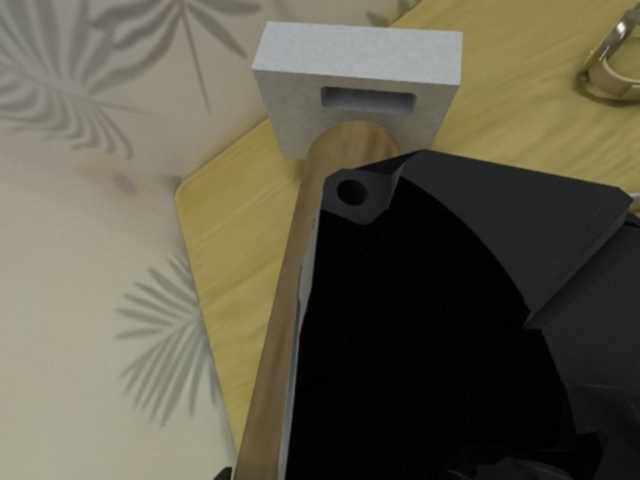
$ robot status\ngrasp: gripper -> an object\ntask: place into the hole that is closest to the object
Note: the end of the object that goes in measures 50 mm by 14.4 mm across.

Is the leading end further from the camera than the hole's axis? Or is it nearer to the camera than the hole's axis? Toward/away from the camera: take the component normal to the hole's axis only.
Further
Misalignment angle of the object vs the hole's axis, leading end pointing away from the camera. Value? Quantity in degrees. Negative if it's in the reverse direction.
0
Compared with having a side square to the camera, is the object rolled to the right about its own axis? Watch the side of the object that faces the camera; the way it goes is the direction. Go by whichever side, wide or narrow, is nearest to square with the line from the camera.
No
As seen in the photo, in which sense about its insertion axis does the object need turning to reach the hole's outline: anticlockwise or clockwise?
clockwise
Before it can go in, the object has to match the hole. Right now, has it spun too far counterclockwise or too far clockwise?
counterclockwise
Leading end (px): [360, 127]
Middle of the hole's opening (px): [366, 101]
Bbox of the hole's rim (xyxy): [319, 85, 418, 115]
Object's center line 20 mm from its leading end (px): [355, 158]
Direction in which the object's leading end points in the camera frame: [0.18, -0.94, 0.30]
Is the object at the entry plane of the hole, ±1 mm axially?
No
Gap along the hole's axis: 11.9 mm
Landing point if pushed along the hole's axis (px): [363, 110]
